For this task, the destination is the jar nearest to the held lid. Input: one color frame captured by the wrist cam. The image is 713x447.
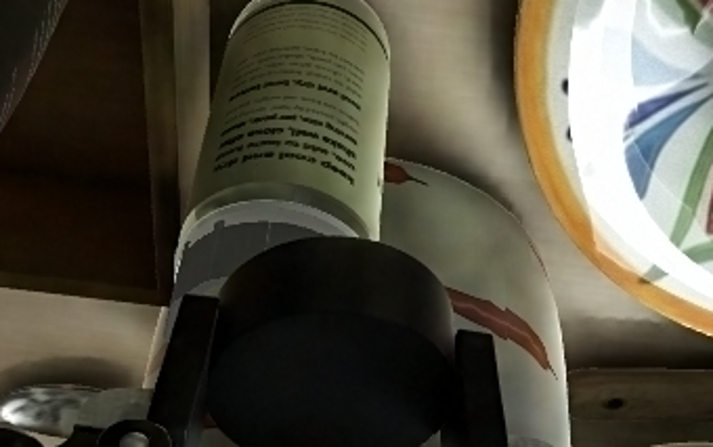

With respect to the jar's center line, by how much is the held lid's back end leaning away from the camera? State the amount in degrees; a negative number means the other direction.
-3

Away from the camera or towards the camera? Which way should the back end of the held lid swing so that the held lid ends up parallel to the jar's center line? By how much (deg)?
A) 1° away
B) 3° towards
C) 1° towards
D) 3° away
D

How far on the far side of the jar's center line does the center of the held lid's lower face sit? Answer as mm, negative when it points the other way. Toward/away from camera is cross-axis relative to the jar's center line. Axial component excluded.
-11.8

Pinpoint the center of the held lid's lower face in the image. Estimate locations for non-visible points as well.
(332, 325)

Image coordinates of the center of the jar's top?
(265, 344)

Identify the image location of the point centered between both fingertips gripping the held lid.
(333, 342)

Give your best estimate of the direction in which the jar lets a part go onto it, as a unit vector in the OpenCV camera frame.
[0.08, -0.76, 0.64]

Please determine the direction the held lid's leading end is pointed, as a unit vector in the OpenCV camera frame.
[0.03, -0.73, 0.68]

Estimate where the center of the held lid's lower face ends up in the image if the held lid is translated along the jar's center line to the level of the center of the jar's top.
(333, 317)
